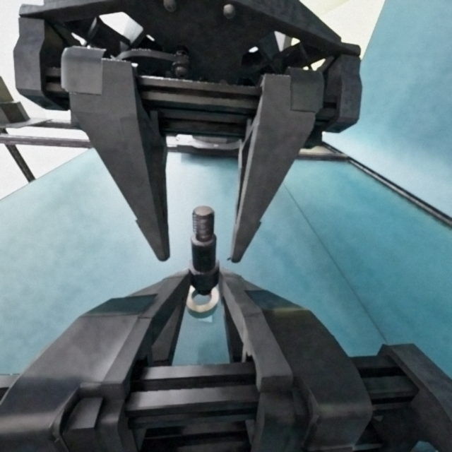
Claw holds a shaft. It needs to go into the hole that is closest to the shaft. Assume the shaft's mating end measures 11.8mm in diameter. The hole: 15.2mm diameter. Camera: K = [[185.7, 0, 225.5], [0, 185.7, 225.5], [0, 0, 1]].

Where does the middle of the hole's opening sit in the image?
[201, 295]
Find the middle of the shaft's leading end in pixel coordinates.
[204, 289]
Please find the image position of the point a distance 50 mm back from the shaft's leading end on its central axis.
[203, 235]
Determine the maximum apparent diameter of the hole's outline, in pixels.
21 px
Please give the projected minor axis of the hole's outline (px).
19 px
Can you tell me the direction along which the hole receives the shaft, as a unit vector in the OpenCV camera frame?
[-0.07, 0.78, 0.62]
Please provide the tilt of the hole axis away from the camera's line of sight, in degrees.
31 deg
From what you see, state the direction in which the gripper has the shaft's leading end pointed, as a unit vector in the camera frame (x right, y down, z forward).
[-0.06, 0.82, 0.57]
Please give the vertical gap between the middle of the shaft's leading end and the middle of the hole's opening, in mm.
7.5 mm
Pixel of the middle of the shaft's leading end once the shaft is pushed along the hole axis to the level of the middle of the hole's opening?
[204, 295]
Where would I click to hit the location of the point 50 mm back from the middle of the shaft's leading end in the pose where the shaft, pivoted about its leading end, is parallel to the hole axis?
[203, 238]
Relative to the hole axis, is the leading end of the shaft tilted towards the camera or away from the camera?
towards
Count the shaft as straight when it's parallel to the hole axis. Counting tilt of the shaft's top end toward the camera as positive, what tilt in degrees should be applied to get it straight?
4°
